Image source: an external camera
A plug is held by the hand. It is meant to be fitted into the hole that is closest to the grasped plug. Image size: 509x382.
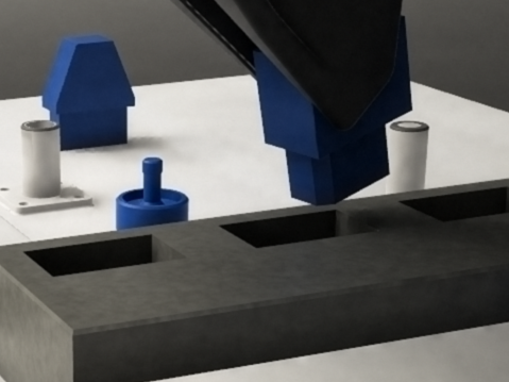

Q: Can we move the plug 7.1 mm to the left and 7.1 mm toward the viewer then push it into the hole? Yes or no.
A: No. Tilt the plug's tail end 8° to the right and 10° away from the viewer, pivoting on its lower end. Turn it 14° clockwise, as seen from its tail end. Then make that move, and push it straight in.
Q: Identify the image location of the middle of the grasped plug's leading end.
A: (344, 183)
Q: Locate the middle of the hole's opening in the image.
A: (297, 228)
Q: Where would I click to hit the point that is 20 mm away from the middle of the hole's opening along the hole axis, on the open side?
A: (303, 104)
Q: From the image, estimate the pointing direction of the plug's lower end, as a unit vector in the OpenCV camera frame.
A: [0.20, 0.85, 0.48]
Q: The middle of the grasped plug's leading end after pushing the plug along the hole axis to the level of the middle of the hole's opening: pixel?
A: (342, 216)
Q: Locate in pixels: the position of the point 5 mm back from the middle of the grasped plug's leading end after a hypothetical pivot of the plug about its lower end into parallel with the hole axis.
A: (346, 153)
